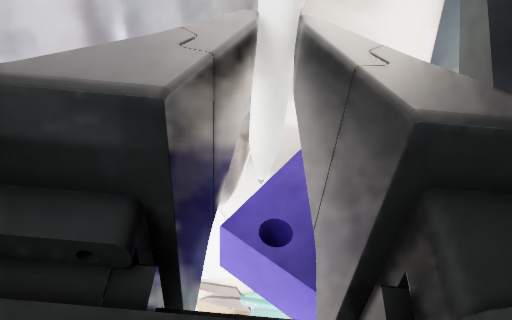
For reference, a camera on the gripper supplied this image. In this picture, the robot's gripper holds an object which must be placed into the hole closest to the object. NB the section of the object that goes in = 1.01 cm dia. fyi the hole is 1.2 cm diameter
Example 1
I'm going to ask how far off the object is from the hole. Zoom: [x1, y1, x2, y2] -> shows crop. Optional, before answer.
[130, 40, 350, 260]
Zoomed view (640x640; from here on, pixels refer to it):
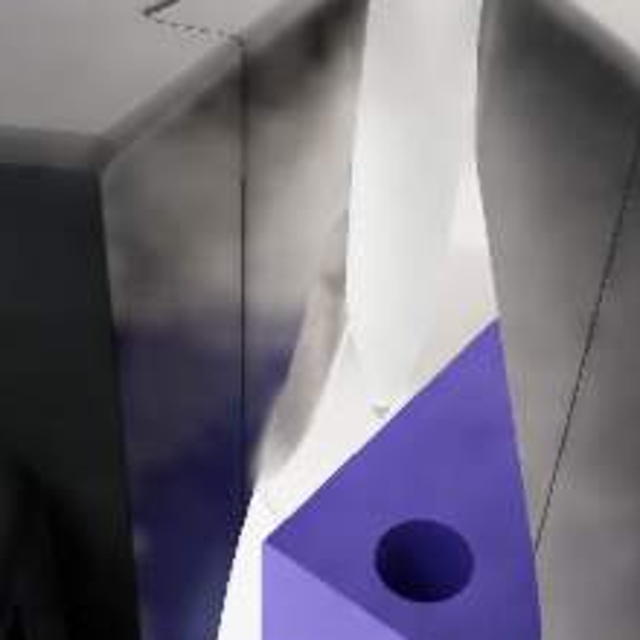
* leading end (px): [379, 417]
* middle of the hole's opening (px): [424, 560]
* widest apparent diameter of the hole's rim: 100 px
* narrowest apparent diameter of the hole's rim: 82 px
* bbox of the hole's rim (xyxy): [374, 519, 474, 602]
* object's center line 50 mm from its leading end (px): [417, 54]

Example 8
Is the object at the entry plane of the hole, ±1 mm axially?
no
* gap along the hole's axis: 13.9 mm
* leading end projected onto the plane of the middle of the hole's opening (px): [372, 491]

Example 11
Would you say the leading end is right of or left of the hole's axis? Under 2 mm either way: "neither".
left

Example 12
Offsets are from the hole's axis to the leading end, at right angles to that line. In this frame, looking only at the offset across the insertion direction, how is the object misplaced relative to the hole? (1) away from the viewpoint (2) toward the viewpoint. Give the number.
1

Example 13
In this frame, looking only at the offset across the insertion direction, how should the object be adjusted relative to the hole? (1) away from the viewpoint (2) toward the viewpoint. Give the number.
2
